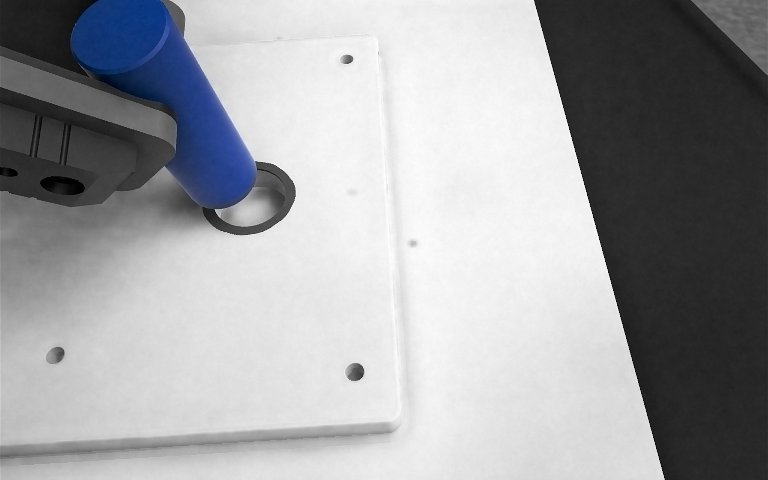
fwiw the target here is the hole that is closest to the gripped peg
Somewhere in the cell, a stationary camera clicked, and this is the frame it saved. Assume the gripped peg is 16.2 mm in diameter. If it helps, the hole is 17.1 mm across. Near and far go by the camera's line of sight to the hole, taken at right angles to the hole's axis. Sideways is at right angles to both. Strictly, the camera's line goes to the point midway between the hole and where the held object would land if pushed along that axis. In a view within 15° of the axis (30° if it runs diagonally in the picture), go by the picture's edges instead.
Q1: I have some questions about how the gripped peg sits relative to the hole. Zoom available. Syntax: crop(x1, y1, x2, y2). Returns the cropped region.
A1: crop(20, 0, 410, 390)
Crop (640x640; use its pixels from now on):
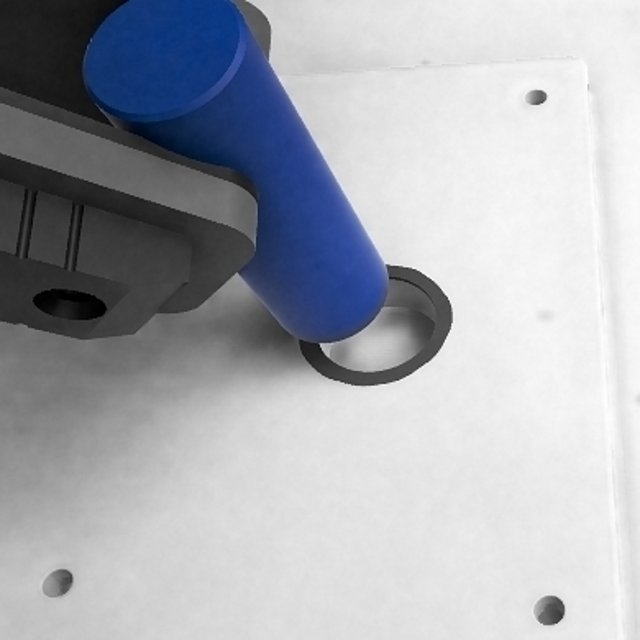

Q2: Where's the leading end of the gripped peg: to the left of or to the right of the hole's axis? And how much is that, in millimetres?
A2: 4 mm left

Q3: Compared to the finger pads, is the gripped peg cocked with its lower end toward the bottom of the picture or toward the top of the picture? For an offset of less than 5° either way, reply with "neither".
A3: neither

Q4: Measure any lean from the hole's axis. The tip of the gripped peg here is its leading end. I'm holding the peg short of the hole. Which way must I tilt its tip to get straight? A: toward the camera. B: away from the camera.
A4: A

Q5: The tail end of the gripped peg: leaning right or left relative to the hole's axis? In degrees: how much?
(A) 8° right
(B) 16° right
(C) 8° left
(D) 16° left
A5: C

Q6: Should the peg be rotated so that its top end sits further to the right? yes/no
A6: yes

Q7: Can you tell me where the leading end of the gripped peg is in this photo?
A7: [331, 291]

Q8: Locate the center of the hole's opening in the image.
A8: [376, 322]

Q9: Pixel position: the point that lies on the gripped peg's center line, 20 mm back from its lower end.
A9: [276, 212]

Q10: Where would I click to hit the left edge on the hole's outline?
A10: [317, 342]

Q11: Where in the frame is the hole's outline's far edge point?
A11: [360, 279]

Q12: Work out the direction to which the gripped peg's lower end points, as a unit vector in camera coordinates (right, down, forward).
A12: [0.11, 0.38, 0.92]

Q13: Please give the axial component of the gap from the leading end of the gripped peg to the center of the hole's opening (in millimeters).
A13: 9
